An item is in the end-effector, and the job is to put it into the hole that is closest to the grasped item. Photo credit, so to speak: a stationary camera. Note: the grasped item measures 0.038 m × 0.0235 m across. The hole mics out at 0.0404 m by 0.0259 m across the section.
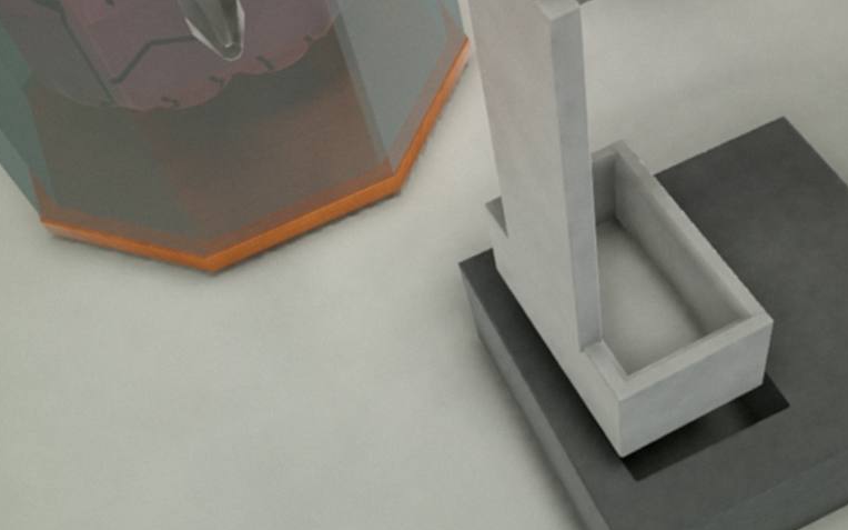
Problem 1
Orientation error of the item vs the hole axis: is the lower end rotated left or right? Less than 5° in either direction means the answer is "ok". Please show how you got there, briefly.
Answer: Lower end at [622, 323]
50 mm back along its center line: [615, 70]
If it were straight, that would be at [604, 69]
The difference has a component of 10.5 px right
At about 9.24 px/mm, that's 10.5 / 9.24 = 1.1 mm
Its back end leans asin(1.1 / 50) = 1° that way, so its lower end points left
Answer: ok
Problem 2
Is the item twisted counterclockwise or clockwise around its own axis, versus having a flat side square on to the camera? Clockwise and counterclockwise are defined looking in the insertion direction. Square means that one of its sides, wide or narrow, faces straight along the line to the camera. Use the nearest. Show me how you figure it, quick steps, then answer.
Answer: Across its lower end, its midline runs from [554, 357] to [689, 290]
Square to the camera, that would run from [545, 325] to [701, 321]
So it's rolled about 29° counterclockwise
Answer: Counterclockwise
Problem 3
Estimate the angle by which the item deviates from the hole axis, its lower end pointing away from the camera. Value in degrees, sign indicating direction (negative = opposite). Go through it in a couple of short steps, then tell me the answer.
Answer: Lower end at [622, 323]
50 mm back along its center line: [615, 70]
If it were straight, that would be at [604, 69]
The difference has a component of 2.0 px closer to the camera
At about 6.42 px/mm, that's 2.0 / 6.42 = 0.3 mm
Its back end leans asin(0.3 / 50) = 0° that way
Answer: 0
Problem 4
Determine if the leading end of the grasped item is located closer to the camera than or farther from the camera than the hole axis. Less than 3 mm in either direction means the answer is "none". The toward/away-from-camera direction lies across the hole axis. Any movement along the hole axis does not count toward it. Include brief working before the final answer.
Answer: Lower end at [622, 323], hole at [643, 341]
Gap along the axis ≈ 6.7 mm
Pushed straight in, it lands at [624, 347]
Its miss has a component of 4.9 px closer to the camera
Scale that way ≈ 5.49 px/mm
Offset = 4.9 / 5.49 = 0.9 mm
Answer: none
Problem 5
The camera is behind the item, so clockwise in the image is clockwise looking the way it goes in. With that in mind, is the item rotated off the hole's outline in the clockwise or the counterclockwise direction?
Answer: It's rotated off in the counterclockwise direction.
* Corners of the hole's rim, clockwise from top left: [512, 284], [653, 219], [791, 406], [632, 484]
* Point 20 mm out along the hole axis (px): [640, 263]
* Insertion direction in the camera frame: [0.14, 0.54, 0.83]
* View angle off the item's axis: 33°
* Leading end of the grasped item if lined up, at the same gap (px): [642, 317]
